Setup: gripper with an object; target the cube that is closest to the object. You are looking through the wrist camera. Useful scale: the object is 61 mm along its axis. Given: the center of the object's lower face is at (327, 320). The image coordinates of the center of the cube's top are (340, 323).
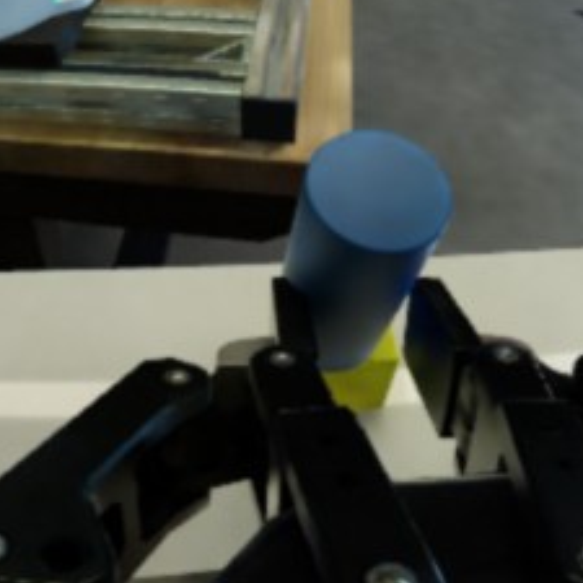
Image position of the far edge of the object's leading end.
(337, 273)
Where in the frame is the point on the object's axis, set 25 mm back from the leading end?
(347, 276)
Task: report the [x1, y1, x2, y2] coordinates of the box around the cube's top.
[283, 278, 402, 371]
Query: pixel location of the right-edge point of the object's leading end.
(382, 333)
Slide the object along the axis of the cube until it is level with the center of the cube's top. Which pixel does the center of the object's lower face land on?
(325, 333)
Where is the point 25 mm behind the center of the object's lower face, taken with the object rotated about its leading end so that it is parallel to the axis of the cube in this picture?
(338, 260)
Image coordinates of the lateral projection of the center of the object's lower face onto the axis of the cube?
(343, 310)
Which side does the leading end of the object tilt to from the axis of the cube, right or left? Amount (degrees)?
7° left
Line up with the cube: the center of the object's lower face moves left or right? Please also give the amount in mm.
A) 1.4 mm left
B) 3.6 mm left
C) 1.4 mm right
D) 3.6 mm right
D
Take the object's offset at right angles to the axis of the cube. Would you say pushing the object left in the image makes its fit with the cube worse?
Yes
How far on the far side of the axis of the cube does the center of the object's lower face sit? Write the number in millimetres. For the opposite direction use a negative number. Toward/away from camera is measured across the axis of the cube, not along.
-4.3
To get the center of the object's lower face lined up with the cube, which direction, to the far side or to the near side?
far side
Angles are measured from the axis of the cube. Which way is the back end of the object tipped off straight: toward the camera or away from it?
The back end is tipped toward the camera.
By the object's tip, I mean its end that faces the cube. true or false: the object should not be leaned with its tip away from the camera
true
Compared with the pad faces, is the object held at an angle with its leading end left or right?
left
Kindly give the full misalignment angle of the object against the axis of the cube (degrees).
11
